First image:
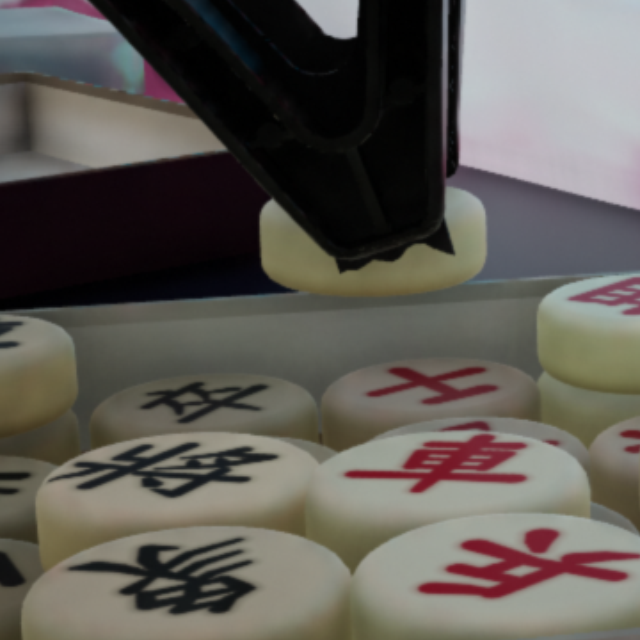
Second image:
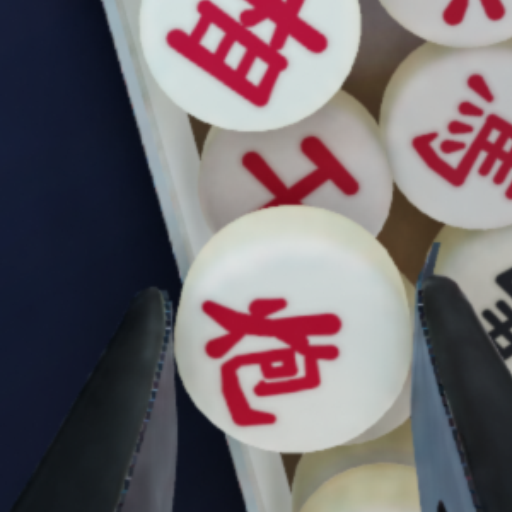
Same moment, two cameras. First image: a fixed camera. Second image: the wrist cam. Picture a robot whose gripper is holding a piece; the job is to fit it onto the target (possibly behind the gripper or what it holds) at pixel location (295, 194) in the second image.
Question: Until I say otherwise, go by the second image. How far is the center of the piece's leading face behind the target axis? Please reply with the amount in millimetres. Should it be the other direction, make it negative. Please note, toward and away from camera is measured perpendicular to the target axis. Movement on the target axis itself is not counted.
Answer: 6.2
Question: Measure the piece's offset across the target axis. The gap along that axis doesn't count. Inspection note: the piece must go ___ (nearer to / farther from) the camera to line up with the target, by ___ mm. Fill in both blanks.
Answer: Nearer to, 6.2 mm
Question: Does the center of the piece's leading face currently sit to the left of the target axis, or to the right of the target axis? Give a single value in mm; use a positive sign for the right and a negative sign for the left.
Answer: -0.1
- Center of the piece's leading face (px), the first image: (374,274)
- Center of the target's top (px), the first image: (430,383)
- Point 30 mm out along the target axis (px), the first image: (421,137)
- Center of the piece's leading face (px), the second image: (293,301)
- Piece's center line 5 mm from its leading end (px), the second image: (293,329)
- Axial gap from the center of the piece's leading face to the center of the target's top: 13.6 mm
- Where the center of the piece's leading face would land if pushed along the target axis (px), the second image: (293,236)
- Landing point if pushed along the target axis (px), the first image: (379,383)
